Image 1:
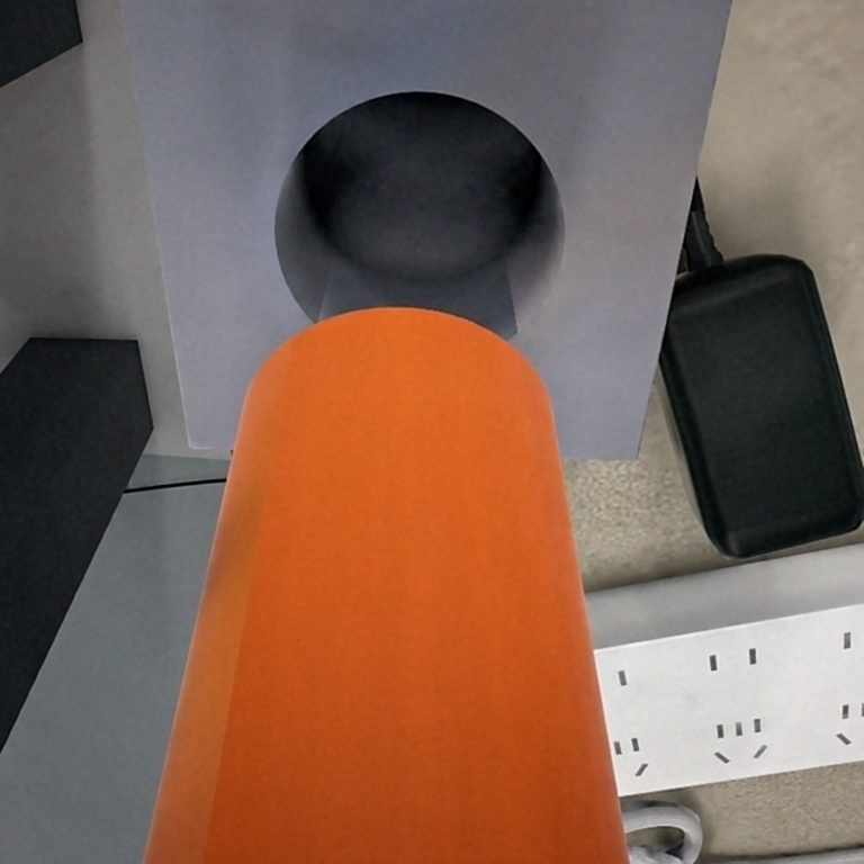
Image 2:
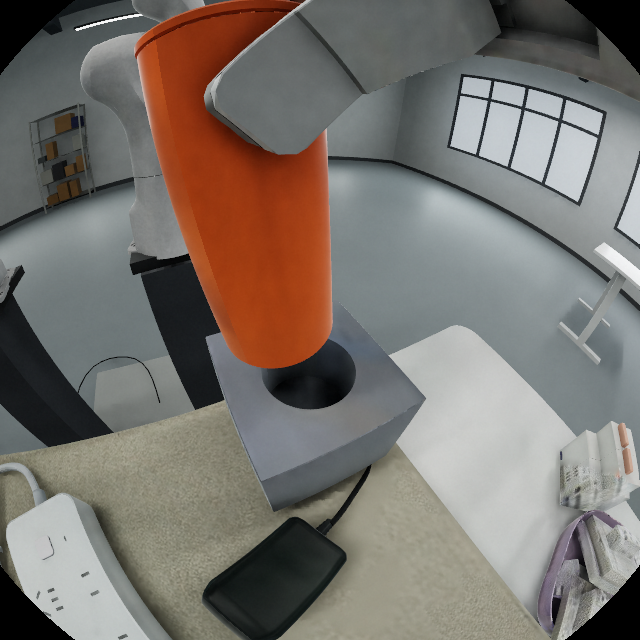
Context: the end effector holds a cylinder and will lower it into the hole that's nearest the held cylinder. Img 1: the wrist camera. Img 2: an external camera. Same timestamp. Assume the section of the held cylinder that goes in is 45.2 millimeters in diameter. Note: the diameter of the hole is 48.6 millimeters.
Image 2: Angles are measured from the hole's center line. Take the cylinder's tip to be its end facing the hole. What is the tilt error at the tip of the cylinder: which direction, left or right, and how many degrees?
Right, 8°

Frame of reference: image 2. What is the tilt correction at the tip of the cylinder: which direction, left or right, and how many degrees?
Left, 8°

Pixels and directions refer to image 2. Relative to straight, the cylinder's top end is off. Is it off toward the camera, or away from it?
toward

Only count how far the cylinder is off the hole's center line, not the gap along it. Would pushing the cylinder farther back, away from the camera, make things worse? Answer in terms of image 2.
No

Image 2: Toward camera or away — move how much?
4.8 mm away from the camera.

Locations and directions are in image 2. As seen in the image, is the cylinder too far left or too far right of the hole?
Too far left
